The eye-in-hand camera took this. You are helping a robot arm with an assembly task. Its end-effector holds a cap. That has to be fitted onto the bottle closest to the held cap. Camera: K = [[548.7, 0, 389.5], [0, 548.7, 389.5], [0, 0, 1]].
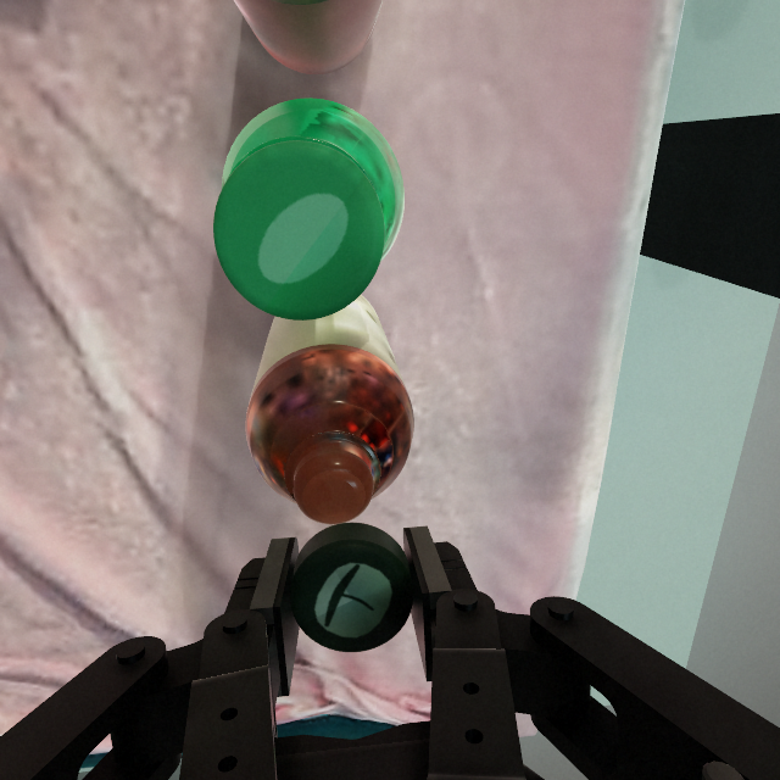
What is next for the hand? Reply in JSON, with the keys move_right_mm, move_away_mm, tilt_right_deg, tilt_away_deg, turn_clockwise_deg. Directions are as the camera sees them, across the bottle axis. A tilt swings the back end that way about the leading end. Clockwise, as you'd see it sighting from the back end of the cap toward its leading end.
{"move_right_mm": -4.5, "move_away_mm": -4.4, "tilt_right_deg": 1, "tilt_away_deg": 16, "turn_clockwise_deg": 0}
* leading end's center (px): x=352, y=572
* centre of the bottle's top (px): x=334, y=498
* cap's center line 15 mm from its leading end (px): x=354, y=600
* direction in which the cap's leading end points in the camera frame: [-0.09, -0.13, 0.99]
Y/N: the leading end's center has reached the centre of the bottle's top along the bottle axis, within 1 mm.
no
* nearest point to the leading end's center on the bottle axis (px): x=335, y=560
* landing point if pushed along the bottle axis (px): x=348, y=509
